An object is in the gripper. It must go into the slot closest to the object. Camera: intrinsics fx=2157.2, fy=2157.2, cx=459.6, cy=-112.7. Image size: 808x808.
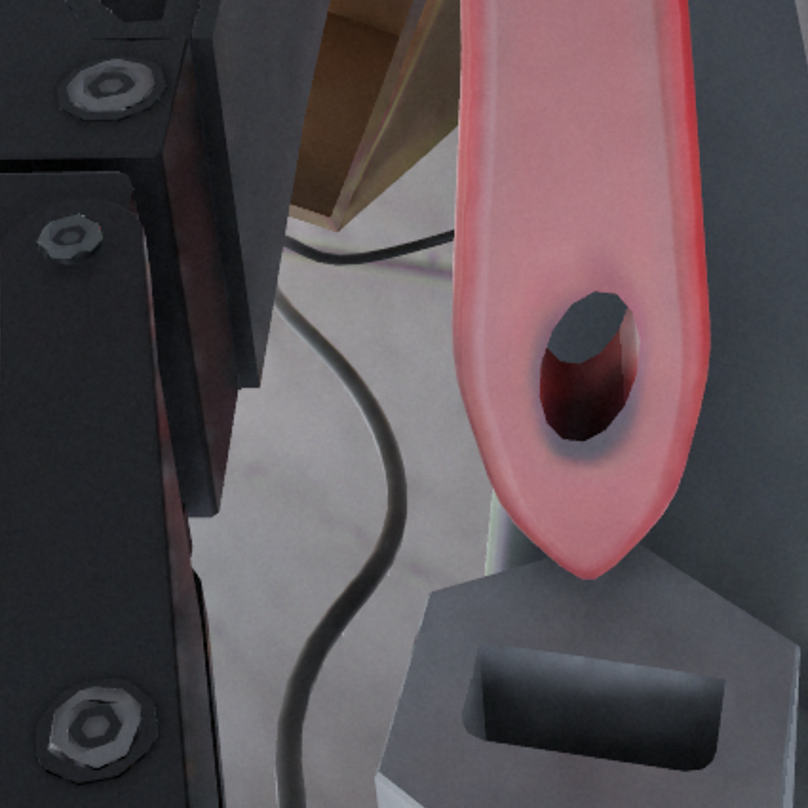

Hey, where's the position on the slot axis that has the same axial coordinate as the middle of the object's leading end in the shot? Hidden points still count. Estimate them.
(590,643)
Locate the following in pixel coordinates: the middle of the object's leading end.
(587,549)
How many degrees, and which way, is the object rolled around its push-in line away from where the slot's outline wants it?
11° counterclockwise.
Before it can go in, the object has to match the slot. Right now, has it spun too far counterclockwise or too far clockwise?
counterclockwise
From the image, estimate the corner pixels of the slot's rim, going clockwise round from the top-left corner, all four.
(479,641), (726,677), (712,776), (455,736)
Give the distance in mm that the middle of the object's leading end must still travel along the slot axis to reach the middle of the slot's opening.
9.5 mm
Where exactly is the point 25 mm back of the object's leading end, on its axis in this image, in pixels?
(581,369)
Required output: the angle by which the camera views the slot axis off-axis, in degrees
38
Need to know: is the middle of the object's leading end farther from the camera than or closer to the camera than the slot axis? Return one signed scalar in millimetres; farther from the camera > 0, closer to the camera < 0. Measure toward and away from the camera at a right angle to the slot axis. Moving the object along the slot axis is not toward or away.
+11.6
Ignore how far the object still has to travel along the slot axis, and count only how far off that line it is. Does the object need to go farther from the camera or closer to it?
Closer to the camera, by 11.6 mm.
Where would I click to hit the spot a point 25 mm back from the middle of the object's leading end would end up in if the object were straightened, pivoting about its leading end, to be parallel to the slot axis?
(581,370)
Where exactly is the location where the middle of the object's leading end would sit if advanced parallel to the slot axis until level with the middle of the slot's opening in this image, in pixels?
(589,612)
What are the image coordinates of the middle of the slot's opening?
(592,706)
